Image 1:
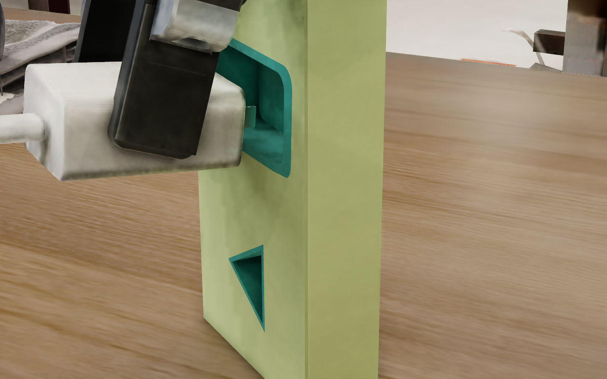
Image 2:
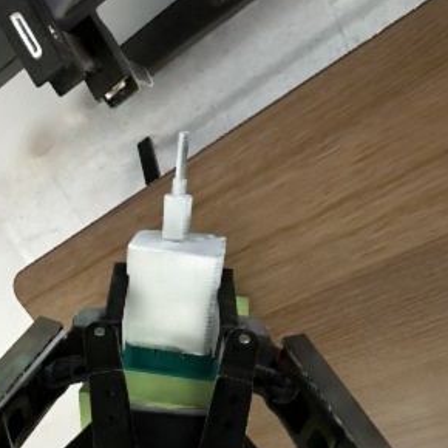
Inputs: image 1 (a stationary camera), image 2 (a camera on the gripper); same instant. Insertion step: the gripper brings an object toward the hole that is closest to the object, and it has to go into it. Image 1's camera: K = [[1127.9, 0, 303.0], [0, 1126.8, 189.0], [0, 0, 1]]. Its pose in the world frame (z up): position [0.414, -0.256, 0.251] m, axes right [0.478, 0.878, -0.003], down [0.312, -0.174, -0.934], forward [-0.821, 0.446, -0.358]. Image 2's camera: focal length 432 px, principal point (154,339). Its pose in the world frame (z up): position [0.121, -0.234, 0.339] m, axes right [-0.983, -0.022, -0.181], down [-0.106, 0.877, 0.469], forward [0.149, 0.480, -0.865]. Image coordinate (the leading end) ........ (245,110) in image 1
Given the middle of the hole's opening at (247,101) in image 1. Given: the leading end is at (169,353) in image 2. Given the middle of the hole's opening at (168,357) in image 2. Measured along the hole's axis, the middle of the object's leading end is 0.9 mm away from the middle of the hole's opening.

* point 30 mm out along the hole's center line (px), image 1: (145,117)
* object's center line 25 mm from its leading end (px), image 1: (159,115)
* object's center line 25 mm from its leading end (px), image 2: (172,308)
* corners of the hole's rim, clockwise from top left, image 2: (131,339), (215,349), (211,378), (118,366)
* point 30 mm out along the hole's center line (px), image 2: (171,299)
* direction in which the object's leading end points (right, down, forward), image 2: [-0.04, 0.83, 0.56]
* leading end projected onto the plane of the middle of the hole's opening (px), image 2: (168,354)
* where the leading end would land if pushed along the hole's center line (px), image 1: (248,110)
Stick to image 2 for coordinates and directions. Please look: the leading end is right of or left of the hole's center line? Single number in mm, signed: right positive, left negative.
-0.1
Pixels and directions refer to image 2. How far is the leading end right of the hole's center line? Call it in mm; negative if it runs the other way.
-0.1
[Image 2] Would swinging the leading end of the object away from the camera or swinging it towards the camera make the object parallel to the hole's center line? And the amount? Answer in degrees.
5° towards
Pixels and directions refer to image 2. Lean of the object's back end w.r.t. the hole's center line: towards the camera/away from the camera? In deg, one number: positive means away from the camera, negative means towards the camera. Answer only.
-5
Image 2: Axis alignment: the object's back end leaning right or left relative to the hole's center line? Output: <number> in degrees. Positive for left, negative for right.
-1
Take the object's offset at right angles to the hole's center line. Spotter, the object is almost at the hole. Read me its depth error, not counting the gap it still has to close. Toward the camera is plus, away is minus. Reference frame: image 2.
-2.5 mm
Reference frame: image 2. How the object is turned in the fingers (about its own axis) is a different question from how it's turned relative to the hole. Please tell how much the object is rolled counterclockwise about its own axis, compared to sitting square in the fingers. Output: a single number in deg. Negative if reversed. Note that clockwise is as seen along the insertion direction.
-7
